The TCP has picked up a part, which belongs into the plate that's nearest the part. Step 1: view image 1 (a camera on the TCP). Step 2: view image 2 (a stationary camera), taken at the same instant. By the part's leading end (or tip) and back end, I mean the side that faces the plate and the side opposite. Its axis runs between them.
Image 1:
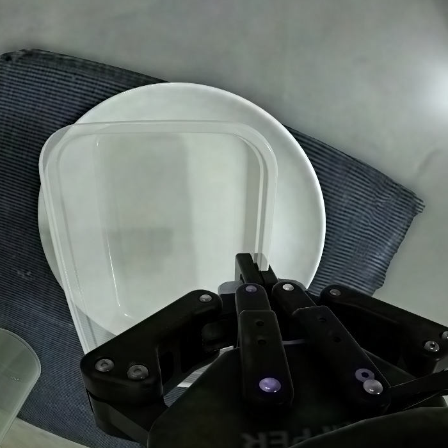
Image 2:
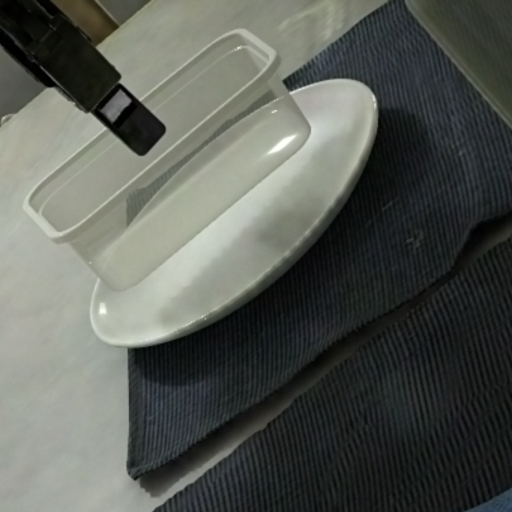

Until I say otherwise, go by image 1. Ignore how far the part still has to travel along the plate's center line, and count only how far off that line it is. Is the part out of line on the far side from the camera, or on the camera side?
On the camera side, 8.1 mm.
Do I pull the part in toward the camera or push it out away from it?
Push it out away from the camera, 8.1 mm.
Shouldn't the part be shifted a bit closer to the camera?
No
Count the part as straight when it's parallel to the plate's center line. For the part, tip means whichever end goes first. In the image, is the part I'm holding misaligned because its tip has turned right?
No
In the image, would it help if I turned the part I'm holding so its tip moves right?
Yes
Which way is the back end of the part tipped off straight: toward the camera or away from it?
The back end is tipped away from the camera.
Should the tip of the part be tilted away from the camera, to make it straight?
Yes
